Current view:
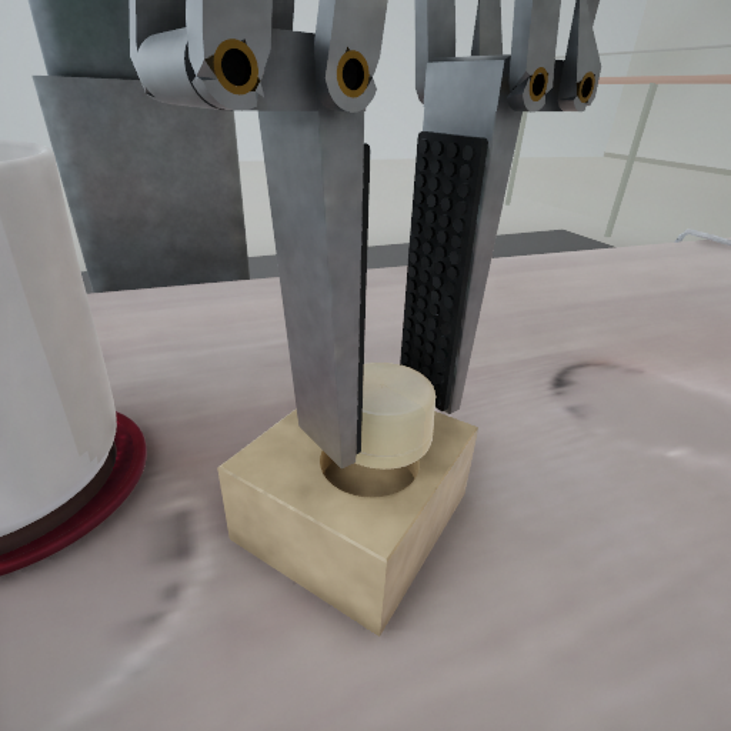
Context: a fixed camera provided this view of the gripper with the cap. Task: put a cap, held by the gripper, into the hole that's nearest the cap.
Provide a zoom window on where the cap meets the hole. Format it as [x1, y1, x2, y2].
[290, 330, 480, 520]
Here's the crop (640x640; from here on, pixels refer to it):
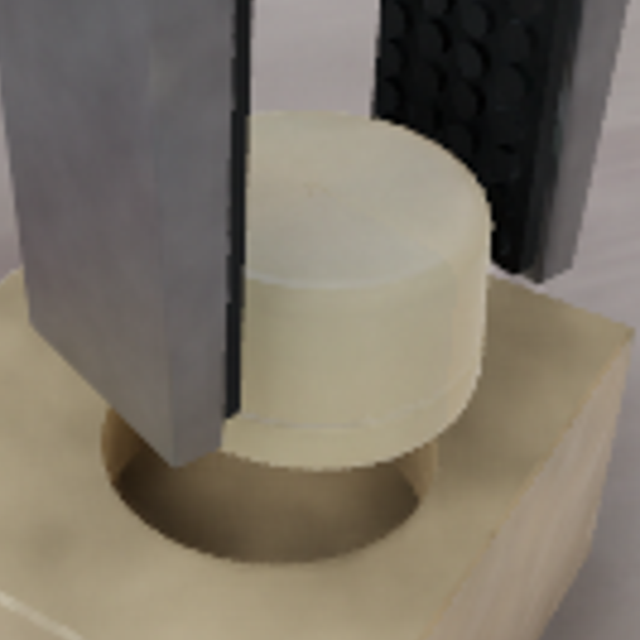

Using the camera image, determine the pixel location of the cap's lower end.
(307, 352)

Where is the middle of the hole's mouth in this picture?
(269, 438)

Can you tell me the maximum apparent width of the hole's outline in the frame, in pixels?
336

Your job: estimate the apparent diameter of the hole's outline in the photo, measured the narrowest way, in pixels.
231

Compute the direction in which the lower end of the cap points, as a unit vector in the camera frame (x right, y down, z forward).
[-0.03, 0.86, 0.51]

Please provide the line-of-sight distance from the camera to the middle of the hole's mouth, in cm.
14.5 cm

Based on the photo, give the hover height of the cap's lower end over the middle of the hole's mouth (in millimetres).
11.0

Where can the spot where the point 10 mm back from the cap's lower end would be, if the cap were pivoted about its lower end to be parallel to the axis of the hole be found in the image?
(313, 260)

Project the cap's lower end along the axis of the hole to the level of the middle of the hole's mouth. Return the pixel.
(300, 446)
